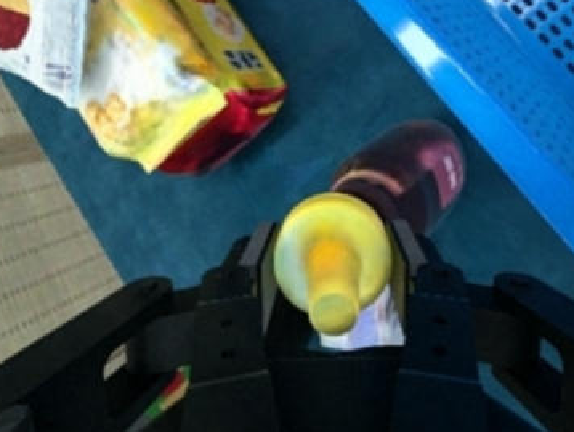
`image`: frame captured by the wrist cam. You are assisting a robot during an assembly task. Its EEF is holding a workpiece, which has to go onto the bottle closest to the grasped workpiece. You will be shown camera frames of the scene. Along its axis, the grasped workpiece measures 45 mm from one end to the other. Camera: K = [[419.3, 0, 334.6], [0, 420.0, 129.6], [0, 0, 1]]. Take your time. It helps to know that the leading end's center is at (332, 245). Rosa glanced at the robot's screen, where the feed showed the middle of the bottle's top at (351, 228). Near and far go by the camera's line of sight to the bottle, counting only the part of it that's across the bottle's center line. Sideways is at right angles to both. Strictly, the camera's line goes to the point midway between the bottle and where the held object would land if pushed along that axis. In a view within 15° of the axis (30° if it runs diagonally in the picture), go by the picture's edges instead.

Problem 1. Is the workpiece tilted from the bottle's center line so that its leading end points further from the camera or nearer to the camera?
Further
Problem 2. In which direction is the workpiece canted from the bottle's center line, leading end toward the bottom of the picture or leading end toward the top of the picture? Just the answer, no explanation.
Up
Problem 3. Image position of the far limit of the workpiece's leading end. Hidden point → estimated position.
(297, 284)
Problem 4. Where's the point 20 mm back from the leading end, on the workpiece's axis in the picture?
(333, 271)
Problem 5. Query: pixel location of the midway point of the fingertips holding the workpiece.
(332, 253)
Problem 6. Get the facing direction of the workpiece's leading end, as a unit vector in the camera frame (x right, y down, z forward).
[-0.01, -0.14, 0.99]
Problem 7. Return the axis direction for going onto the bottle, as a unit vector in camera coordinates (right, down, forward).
[0.42, -0.14, 0.90]
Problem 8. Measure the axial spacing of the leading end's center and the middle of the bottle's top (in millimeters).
17.6 mm
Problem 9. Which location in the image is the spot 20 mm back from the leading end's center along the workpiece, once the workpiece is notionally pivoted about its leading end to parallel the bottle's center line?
(306, 269)
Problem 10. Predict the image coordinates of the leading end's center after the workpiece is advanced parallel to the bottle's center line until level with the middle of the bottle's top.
(351, 228)
